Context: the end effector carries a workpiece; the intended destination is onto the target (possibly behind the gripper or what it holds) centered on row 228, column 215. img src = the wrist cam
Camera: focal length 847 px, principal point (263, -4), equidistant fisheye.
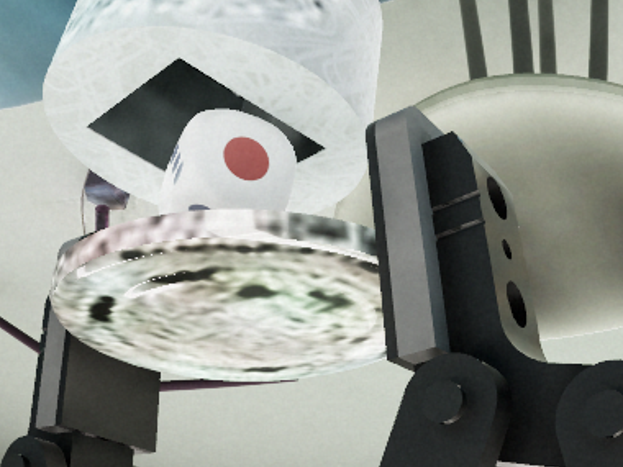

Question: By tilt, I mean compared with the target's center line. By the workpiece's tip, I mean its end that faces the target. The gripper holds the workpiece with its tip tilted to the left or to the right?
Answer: The tip is tilted to the left.
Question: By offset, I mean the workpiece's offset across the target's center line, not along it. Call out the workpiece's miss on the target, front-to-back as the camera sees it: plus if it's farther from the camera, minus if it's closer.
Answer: +5.2 mm
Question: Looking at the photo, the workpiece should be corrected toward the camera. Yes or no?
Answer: Yes
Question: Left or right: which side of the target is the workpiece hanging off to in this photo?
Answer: right
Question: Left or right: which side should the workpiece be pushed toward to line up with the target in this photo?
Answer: left
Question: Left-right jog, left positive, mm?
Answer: 6.8 mm
